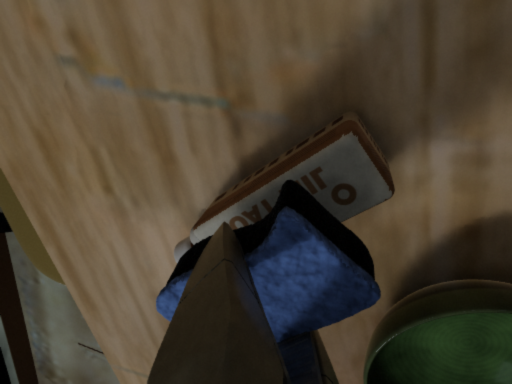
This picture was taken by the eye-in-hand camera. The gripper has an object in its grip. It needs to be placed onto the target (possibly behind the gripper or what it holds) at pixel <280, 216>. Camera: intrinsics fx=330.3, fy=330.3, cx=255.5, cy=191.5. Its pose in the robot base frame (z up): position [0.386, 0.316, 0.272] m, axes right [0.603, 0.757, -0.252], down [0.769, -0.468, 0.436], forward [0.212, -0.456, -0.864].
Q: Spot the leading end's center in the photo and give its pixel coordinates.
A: [266, 254]

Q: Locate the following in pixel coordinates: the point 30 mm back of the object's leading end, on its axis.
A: [261, 285]

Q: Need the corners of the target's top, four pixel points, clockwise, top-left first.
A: [191, 232], [350, 134], [392, 196], [229, 276]

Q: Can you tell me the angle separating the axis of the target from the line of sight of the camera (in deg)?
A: 32°

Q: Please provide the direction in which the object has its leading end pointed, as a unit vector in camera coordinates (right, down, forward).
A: [0.14, -0.44, 0.89]

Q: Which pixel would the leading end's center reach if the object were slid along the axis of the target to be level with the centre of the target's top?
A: [277, 227]

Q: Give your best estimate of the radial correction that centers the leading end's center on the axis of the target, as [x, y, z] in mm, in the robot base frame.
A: [-6.1, 7.9, 0.0]

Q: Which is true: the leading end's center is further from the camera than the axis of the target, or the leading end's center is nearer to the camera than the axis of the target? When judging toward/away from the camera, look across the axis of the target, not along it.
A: further

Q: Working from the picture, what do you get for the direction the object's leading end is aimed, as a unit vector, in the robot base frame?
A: [-0.07, -0.09, -0.99]

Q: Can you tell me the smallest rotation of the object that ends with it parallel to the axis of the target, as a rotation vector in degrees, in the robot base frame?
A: [5, -4, 0]

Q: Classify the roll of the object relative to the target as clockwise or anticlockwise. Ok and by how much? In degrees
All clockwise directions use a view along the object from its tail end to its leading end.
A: anticlockwise, 7°

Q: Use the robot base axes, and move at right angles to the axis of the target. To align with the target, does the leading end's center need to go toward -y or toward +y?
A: +y

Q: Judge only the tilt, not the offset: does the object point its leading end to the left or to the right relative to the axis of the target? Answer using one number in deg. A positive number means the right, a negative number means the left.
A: -6

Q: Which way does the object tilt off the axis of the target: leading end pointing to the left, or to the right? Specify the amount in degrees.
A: left, 6°

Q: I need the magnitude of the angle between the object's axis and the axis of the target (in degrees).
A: 7°
